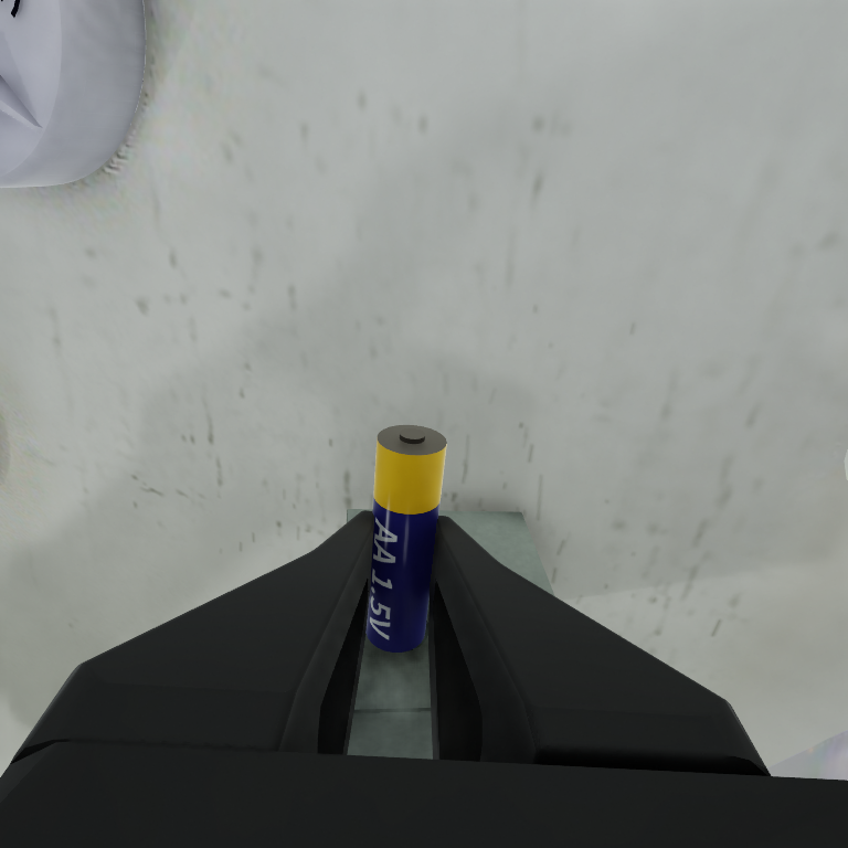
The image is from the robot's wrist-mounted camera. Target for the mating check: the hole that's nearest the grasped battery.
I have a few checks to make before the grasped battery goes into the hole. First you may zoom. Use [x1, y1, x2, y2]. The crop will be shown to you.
[230, 480, 560, 810]
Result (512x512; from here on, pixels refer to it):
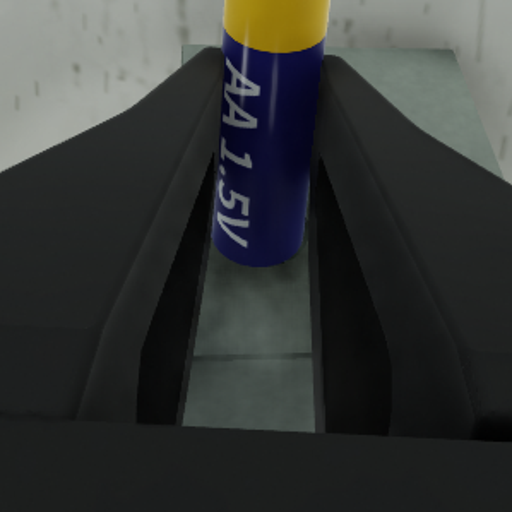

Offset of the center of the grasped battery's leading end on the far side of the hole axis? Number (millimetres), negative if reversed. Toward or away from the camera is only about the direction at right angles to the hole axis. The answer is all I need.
-5

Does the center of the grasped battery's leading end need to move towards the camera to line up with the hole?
no

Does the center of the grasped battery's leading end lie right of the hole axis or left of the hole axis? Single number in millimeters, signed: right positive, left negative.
-1

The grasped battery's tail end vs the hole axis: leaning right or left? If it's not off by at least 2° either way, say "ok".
ok

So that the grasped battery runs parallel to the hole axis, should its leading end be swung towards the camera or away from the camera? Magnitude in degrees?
4° away

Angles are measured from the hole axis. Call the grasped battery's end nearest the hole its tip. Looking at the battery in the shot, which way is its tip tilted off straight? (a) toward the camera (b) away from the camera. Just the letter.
a
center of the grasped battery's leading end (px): (257, 233)
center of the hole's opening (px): (261, 227)
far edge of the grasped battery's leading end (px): (260, 200)
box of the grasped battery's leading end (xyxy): [210, 200, 303, 268]
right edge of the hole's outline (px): (309, 231)
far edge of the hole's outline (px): (264, 191)
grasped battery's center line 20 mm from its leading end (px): (266, 122)
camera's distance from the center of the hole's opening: 14.5 cm
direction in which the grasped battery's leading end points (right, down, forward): [-0.09, 0.91, 0.40]
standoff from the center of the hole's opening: 4 mm
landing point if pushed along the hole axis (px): (255, 252)
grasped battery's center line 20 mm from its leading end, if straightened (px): (266, 128)
